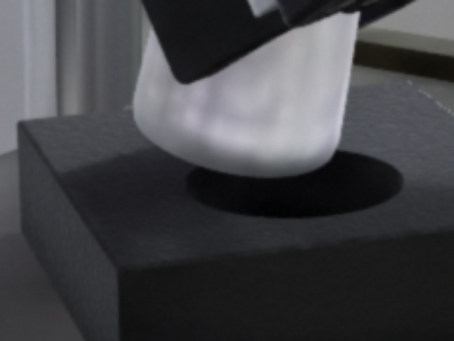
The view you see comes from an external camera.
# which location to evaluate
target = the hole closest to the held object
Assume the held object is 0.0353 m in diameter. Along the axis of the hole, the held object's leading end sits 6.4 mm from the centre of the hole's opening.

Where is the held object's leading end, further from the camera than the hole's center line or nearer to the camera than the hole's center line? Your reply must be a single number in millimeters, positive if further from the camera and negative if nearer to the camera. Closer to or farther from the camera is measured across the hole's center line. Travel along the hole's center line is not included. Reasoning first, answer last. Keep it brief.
Bottom at (234,129), hole at (293,181)
Gap along the axis ≈ 6.4 mm
Pushed straight in, it lands at (235,165)
Its miss has a component of 16.6 px further from the camera
Scale that way ≈ 1.89 px/mm
Offset = 16.6 / 1.89 = 8.8 mm
Answer: 8.8

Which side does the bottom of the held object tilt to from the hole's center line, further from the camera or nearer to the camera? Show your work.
If it were straight, the held object would be seen about 73° from end-on
It's seen about 64° from end-on
Its tail end leans 73 - 64 = 9° nearer to the camera, so its bottom points further from the camera
Answer: further

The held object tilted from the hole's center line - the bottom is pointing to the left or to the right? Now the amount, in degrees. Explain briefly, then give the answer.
Bottom at (234,129)
10 mm back along its center line: (245,76)
If it were straight, that would be at (233,72)
The difference has a component of 12.2 px to the right
At about 5.97 px/mm, that's 12.2 / 5.97 = 2.0 mm
Its tail end leans asin(2.0 / 10) = 12° that way, so its bottom points to the left
Answer: left, 12 deg

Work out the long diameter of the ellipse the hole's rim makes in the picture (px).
220 px

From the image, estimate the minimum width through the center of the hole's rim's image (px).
70 px

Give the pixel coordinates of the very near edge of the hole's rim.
(296,218)

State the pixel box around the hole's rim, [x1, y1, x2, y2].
[184, 147, 404, 218]

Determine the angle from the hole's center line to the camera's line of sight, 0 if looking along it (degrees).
72 deg

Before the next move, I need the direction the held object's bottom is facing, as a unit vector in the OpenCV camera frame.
[-0.19, 0.93, 0.33]

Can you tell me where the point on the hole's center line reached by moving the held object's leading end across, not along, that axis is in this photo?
(293,144)
